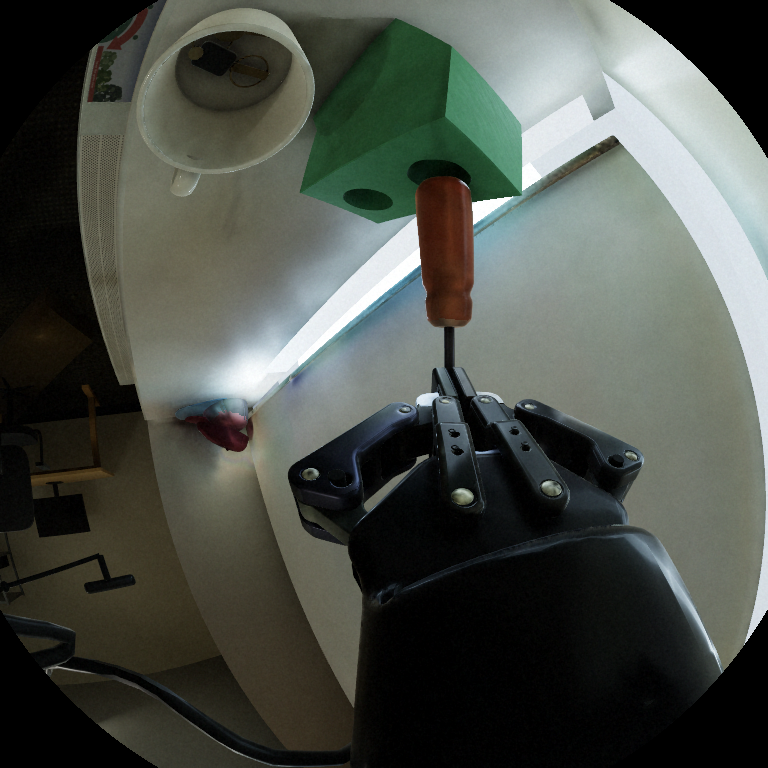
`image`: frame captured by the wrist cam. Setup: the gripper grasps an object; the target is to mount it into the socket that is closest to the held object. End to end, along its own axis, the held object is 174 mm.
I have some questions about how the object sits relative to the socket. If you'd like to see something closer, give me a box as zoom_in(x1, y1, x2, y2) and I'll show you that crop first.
zoom_in(270, 80, 600, 410)
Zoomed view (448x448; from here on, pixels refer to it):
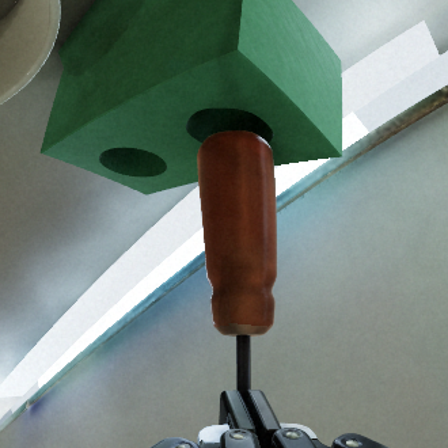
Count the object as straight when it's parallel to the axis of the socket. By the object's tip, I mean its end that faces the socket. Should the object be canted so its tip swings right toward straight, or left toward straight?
Right
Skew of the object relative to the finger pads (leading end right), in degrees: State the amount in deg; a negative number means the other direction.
0.0
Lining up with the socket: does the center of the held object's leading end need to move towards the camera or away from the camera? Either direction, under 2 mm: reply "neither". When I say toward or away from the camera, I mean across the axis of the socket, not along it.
towards
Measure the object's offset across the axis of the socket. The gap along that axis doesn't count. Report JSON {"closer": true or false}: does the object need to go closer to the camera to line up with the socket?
{"closer": true}
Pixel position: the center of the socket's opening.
(229, 131)
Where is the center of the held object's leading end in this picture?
(234, 145)
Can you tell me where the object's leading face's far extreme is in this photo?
(232, 161)
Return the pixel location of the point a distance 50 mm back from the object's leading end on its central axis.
(240, 248)
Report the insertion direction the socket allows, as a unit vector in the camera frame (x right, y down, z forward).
[0.14, -0.98, -0.14]
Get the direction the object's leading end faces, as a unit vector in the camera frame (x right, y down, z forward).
[-0.01, -0.99, -0.11]
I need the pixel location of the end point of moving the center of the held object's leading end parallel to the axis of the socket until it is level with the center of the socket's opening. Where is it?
(234, 138)
